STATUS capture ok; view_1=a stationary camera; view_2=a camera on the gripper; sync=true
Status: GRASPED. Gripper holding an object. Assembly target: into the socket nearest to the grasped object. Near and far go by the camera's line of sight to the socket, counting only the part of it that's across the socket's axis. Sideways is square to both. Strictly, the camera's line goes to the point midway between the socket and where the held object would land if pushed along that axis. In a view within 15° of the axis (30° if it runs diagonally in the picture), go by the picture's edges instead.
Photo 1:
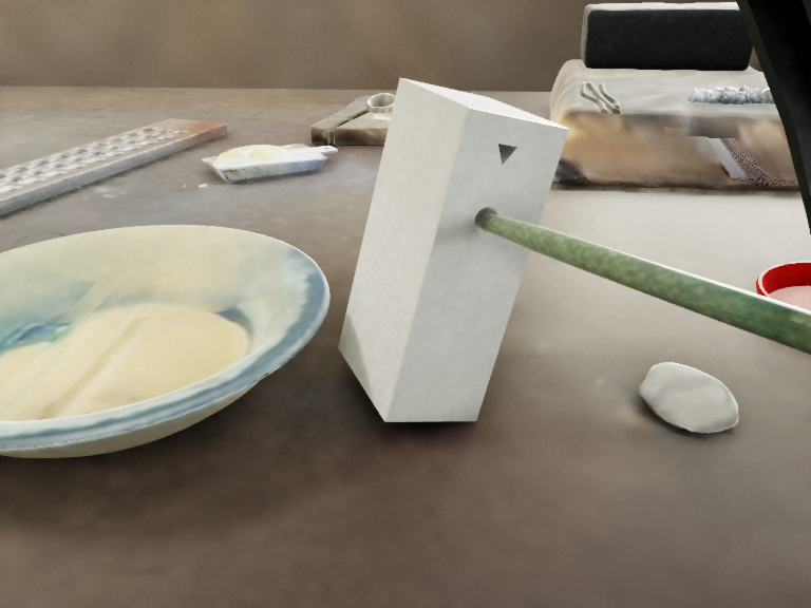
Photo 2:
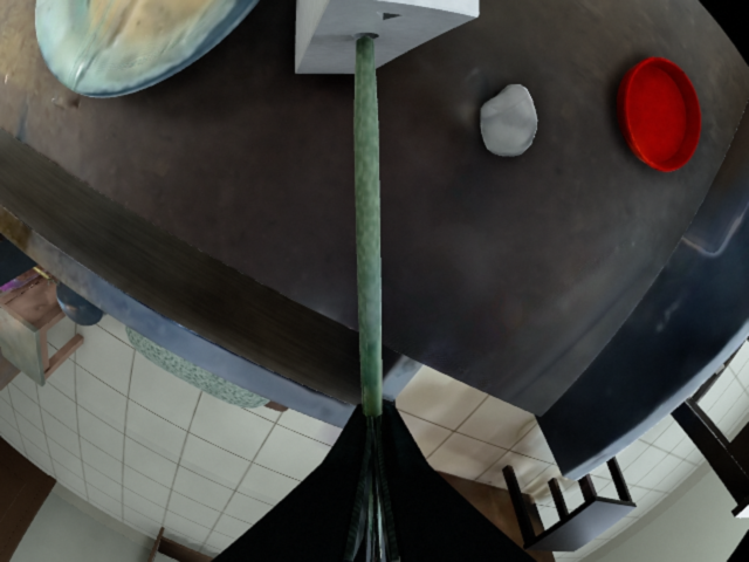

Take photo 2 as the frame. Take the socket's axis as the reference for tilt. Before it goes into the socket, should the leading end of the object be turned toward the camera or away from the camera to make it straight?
toward
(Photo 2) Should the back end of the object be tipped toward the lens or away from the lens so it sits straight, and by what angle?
Away from the lens, 9°
